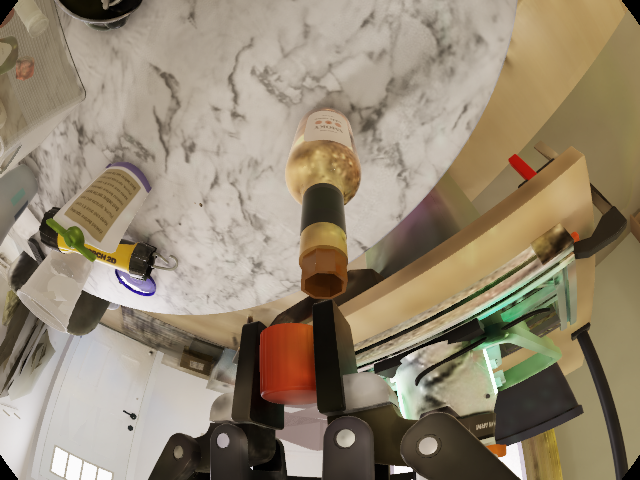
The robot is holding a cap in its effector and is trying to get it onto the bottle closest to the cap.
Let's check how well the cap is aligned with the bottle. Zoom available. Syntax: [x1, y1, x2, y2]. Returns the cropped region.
[180, 200, 380, 400]
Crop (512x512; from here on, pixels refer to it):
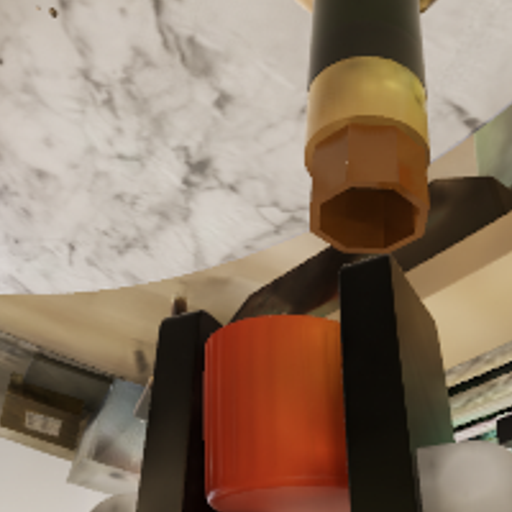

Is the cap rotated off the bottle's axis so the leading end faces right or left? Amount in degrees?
Left, 3°

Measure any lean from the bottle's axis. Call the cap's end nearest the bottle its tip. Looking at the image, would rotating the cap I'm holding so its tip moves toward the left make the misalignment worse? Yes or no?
Yes

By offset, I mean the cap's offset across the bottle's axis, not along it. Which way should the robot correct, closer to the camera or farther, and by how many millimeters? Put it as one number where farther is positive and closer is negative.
-3.0 mm
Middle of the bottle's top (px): (369, 219)
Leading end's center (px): (291, 354)
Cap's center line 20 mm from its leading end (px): (291, 496)
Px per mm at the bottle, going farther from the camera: 4.1
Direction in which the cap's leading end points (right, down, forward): [-0.05, -0.67, 0.74]
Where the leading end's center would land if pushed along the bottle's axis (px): (300, 229)
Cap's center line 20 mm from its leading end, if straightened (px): (282, 495)
